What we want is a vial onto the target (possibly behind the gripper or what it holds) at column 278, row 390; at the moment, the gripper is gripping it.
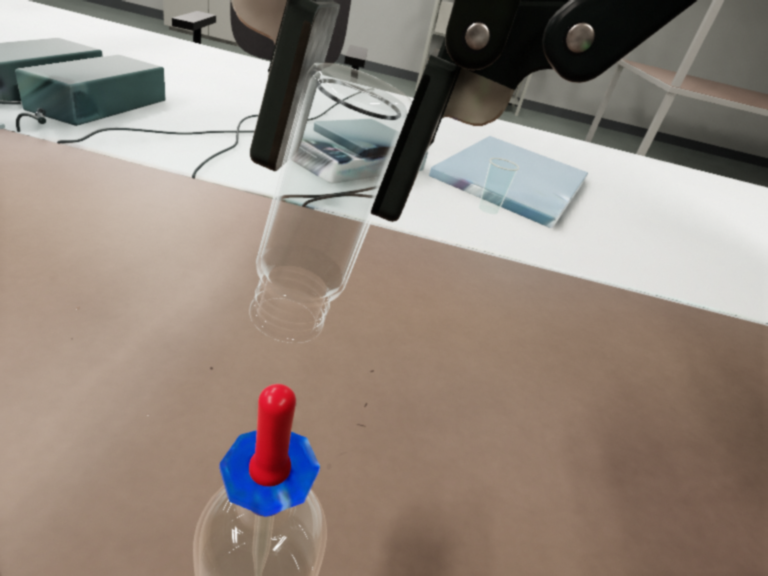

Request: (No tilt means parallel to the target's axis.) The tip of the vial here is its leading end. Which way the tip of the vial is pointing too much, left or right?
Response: It points too much to the left.
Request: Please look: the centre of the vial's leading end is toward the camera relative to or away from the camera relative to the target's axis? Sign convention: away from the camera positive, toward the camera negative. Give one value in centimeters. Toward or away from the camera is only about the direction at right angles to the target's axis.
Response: 0.47
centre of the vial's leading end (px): [286, 318]
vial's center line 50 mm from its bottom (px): [334, 175]
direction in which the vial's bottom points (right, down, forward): [-0.35, 0.78, 0.52]
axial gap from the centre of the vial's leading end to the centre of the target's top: 2.76 cm
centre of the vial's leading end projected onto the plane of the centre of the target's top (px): [279, 380]
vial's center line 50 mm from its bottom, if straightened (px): [302, 167]
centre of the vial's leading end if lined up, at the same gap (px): [285, 328]
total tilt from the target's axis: 9 deg
